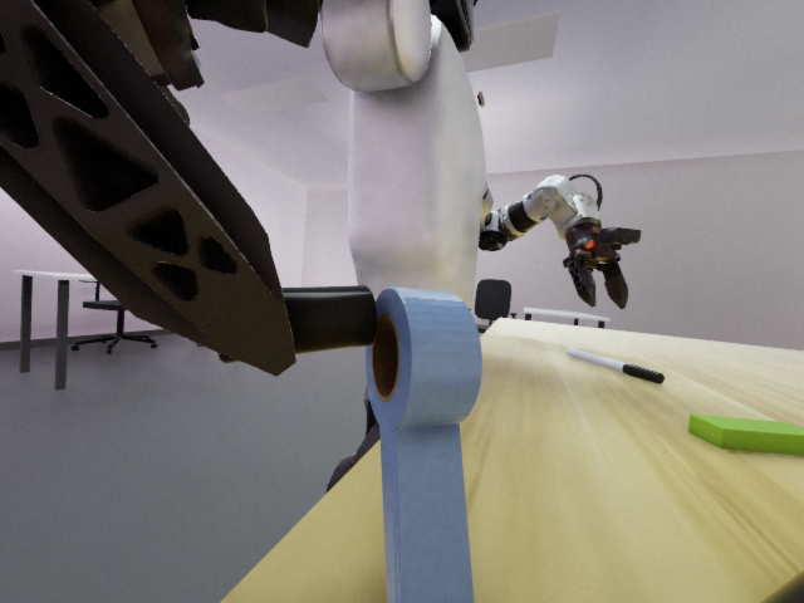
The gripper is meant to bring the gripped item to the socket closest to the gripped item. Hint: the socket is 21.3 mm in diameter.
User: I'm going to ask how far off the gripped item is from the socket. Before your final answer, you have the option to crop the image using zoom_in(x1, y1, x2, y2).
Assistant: zoom_in(210, 210, 460, 460)
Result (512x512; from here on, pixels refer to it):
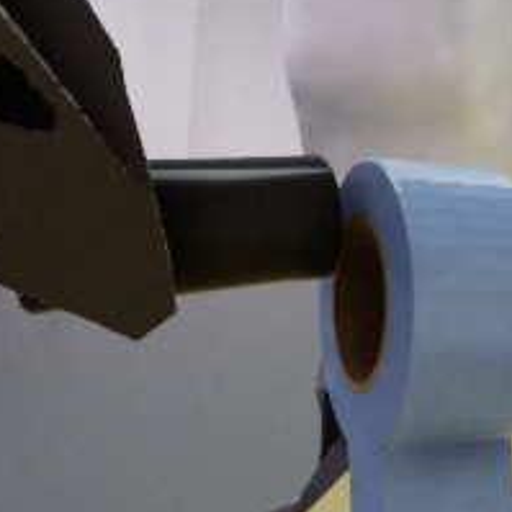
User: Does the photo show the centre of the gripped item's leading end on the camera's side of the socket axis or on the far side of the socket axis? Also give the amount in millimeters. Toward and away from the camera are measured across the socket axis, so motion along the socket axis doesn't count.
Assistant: 8.5 mm to the far side
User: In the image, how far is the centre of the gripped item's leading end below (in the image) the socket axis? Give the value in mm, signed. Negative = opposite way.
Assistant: -11.7
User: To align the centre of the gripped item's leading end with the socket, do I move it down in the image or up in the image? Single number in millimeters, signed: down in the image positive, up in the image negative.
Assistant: +11.7
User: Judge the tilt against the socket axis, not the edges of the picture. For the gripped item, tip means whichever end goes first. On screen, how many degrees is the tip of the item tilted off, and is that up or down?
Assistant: 7°, up
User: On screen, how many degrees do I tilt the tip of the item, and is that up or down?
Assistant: 7°, down
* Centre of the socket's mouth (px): (356, 300)
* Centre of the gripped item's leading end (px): (324, 216)
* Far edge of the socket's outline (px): (333, 295)
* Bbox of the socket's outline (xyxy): [333, 221, 385, 383]
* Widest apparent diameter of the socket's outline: 163 px
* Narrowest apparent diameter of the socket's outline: 51 px
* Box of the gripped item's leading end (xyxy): [307, 154, 344, 277]
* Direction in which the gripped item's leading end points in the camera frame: [0.91, -0.05, 0.41]
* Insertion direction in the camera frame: [0.93, 0.06, 0.37]
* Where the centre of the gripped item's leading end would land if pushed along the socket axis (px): (340, 216)
